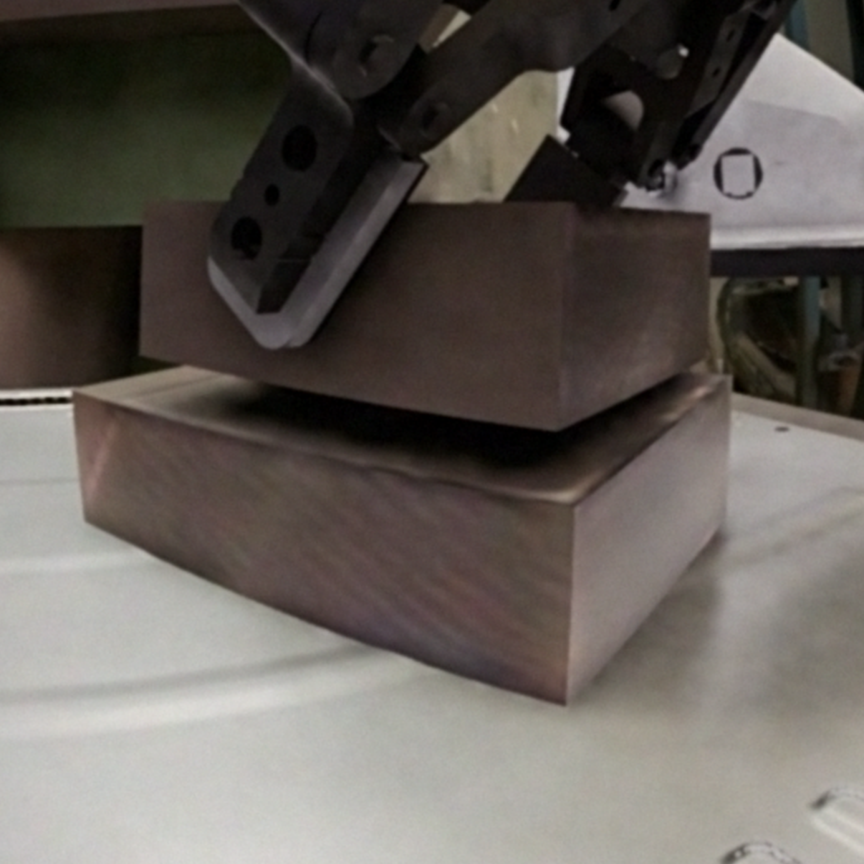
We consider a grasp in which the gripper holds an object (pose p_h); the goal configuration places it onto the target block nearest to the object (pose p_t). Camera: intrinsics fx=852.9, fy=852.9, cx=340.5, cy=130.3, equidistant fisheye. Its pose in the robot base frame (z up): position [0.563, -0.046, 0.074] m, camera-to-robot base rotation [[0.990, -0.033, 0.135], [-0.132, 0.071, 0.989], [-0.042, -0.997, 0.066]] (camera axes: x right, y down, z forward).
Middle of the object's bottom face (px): (423, 363)
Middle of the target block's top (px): (389, 393)
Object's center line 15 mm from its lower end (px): (426, 286)
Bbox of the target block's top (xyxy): [62, 338, 736, 509]
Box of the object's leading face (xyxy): [158, 327, 702, 428]
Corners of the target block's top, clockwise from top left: (62, 387), (305, 338), (736, 372), (574, 509)
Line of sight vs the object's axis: 81°
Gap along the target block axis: 6.4 mm
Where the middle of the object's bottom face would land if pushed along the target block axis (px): (424, 395)
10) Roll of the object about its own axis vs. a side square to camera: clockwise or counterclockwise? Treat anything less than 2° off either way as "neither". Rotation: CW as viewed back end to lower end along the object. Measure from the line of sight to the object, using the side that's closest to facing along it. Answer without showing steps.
Clockwise
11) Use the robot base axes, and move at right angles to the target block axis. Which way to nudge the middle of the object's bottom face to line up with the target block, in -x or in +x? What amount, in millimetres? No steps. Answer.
6.2 mm -x
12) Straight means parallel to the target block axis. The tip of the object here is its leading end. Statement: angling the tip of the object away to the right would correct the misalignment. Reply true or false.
true
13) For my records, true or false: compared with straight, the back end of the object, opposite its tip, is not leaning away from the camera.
False
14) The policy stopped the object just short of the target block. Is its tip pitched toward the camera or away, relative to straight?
Its tip is pitched toward the camera.
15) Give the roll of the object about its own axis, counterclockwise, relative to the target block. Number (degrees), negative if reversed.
1
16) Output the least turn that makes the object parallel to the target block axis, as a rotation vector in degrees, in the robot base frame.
[2, -4, 0]
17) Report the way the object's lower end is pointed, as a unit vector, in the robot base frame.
[-0.08, -0.04, -1.00]
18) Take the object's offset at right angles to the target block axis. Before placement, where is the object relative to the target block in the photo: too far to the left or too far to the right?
It's too far to the right.
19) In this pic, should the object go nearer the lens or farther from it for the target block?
Farther
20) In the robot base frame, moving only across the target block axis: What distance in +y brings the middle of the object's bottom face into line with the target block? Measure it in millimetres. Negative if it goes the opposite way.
3.7
